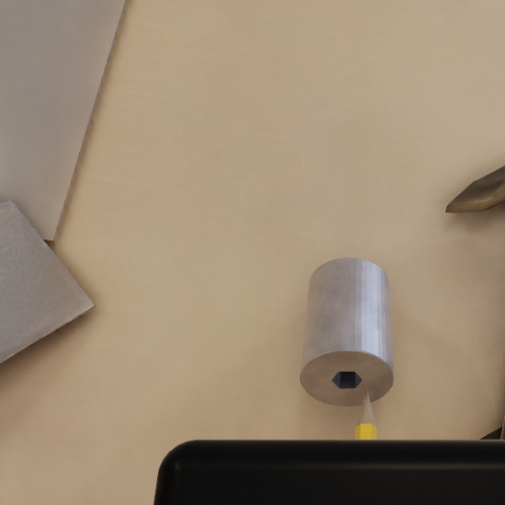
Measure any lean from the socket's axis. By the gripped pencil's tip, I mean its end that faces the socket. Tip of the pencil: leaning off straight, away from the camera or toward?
Toward
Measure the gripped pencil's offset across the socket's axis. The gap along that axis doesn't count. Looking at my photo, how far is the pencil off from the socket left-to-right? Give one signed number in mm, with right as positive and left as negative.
+7.7 mm
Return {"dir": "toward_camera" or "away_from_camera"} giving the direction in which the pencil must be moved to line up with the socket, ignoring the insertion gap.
{"dir": "away_from_camera"}
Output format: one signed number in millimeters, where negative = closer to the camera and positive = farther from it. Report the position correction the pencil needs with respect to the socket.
4.0
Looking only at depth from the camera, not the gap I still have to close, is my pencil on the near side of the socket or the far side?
It's on the near side.
